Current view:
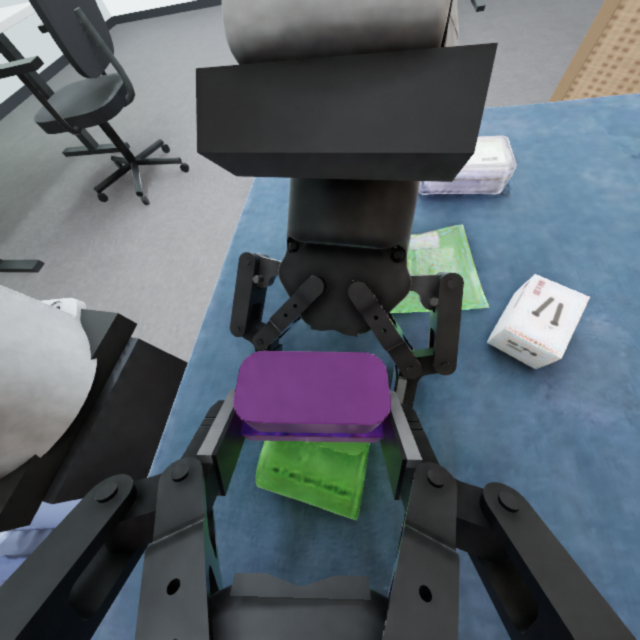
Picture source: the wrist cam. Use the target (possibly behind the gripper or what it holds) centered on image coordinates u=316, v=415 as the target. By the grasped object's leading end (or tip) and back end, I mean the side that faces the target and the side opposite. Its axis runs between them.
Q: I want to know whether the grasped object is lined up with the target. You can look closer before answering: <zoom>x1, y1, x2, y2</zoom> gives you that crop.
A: <zoom>210, 300, 420, 510</zoom>
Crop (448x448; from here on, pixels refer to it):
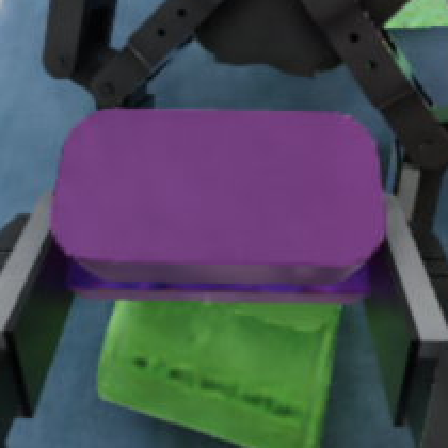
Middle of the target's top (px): [227, 246]
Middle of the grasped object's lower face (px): [221, 232]
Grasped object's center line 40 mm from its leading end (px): [217, 183]
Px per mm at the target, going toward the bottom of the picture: 4.1
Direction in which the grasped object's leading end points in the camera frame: [0.00, 0.53, 0.85]
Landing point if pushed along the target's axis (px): [226, 236]
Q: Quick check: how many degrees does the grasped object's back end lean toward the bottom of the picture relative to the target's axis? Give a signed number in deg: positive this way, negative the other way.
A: -5
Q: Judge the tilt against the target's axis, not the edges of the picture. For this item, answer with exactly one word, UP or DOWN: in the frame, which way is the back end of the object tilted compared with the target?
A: UP
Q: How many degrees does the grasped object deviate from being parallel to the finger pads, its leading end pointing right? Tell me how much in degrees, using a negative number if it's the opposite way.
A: 0
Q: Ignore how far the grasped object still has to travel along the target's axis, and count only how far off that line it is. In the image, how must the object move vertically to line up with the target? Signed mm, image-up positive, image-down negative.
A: -3 mm
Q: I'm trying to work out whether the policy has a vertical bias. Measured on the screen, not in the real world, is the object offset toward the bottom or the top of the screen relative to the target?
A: Top
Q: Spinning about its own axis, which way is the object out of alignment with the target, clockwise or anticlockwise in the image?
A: It's out anticlockwise.
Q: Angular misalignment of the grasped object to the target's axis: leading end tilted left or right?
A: Left
